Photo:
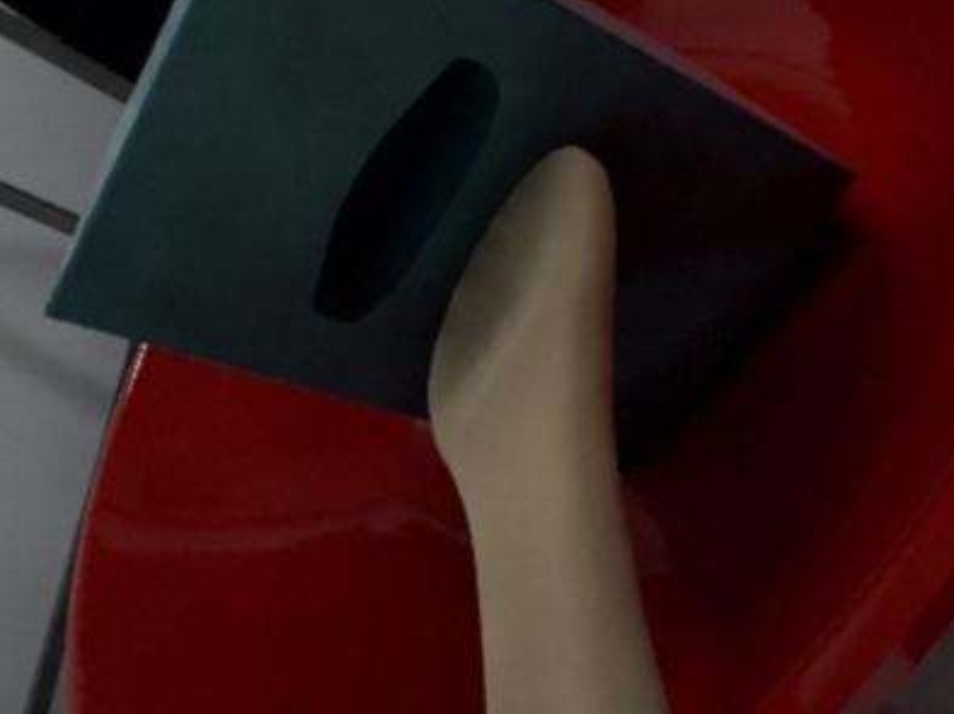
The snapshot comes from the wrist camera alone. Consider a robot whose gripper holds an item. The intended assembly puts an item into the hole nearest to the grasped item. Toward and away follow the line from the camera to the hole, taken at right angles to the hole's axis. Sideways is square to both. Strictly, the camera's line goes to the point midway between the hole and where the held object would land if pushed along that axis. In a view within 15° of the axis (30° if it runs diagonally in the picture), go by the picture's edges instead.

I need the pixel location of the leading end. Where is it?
[504, 223]

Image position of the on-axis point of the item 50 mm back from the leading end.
[561, 618]

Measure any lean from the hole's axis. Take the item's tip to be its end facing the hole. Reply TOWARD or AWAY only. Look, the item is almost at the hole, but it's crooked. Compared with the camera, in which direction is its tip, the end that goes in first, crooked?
AWAY

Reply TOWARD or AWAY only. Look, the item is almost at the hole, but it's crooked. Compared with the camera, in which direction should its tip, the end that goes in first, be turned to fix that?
TOWARD

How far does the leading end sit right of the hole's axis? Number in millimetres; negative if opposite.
9

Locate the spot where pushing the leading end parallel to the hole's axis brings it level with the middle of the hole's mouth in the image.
[503, 222]

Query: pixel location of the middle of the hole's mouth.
[400, 197]

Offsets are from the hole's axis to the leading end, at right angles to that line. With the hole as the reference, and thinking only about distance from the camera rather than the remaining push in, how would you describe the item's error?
Further from the camera than the target

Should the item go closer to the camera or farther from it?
Closer

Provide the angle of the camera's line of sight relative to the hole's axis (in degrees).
30.3°

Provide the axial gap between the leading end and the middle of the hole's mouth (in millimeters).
0 mm
